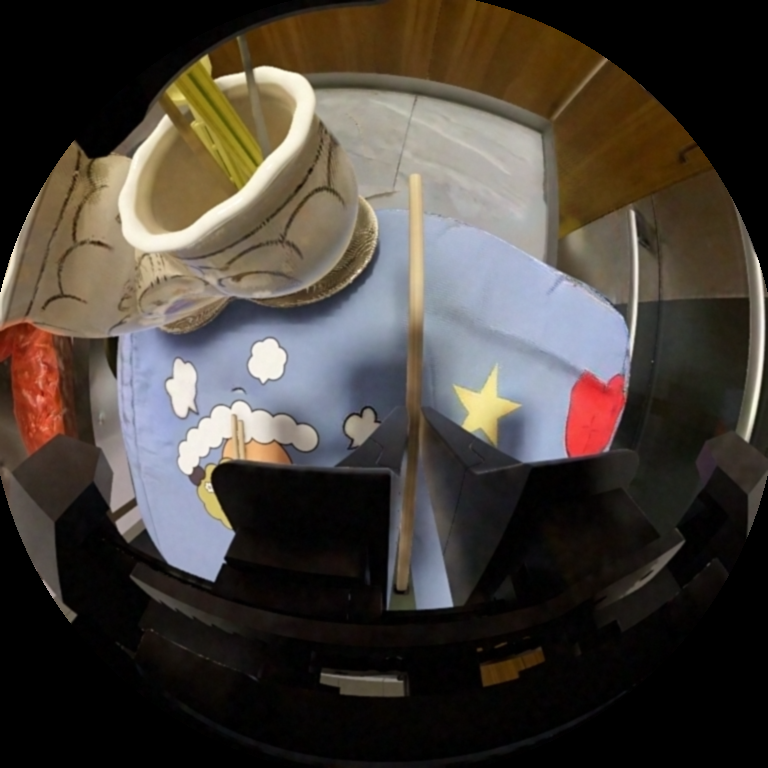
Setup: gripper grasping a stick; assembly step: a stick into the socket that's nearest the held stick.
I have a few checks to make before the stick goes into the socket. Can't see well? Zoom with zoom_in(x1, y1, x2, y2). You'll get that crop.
zoom_in(360, 530, 460, 630)
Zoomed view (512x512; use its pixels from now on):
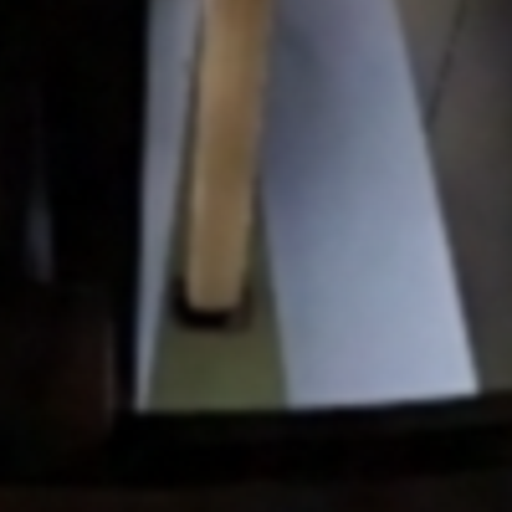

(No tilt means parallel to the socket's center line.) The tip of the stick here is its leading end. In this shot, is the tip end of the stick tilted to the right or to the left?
It's tilted to the right.

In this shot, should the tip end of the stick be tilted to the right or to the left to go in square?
It should be tilted to the left.

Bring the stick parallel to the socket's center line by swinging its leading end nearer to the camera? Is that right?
yes

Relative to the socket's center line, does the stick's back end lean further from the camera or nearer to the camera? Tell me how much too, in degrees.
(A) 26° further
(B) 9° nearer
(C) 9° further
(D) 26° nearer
B

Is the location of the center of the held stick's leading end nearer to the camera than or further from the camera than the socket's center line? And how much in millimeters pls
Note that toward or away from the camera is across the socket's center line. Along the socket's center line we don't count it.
0.7 mm further

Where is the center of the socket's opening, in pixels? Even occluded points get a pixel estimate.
x=210, y=303

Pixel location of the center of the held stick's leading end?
x=213, y=292

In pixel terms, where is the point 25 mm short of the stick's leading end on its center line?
x=222, y=190

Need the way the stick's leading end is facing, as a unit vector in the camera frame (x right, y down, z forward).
[0.00, 0.96, 0.29]

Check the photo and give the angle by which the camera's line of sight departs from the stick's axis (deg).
30

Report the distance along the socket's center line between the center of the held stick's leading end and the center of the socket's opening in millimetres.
1.5 mm

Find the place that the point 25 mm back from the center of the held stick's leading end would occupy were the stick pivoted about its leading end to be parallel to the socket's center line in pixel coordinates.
x=245, y=168

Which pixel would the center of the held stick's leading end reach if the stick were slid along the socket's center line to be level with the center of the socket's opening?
x=211, y=299
